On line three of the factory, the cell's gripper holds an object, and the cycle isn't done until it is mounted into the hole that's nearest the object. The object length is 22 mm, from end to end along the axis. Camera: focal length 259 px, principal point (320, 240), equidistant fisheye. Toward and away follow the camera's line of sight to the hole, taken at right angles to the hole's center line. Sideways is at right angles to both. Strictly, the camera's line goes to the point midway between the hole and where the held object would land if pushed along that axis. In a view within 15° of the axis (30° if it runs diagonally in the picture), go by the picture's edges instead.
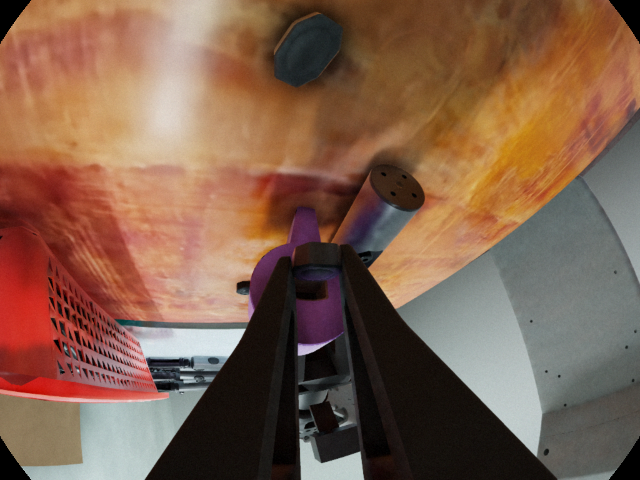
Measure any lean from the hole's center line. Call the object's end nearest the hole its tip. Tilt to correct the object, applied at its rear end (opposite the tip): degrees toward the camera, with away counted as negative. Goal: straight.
-14°

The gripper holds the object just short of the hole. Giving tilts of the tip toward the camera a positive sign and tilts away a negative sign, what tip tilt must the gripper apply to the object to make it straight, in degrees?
+14°

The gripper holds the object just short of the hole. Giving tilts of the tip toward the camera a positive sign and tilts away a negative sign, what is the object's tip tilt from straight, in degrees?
-14°

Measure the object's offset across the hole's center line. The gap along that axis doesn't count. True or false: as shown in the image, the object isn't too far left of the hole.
False
